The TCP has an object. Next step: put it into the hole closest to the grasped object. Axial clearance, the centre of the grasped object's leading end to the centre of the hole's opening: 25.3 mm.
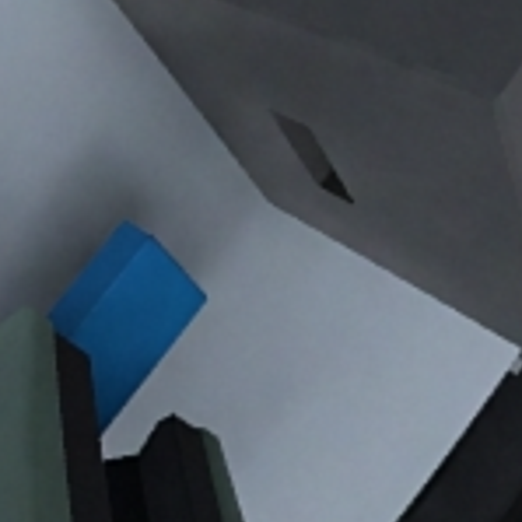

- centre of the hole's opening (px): x=313, y=158
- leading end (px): x=169, y=259
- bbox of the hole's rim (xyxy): [266, 107, 356, 206]
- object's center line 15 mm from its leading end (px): x=109, y=334
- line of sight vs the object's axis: 82°
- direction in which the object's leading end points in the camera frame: [0.60, -0.77, 0.21]
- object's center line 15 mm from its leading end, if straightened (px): x=109, y=334
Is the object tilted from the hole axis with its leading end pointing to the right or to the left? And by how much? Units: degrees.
0°
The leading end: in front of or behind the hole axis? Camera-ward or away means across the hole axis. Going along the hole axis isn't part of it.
behind
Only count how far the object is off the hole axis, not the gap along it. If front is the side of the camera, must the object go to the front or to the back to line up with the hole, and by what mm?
To the front, 6.8 mm.
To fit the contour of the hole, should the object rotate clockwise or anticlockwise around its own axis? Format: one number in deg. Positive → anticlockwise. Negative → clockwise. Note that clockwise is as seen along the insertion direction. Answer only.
1
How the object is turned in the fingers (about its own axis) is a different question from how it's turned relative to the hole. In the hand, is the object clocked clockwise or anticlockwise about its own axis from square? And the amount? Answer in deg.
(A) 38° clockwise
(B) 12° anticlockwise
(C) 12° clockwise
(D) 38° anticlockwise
C
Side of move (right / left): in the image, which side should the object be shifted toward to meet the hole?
Right
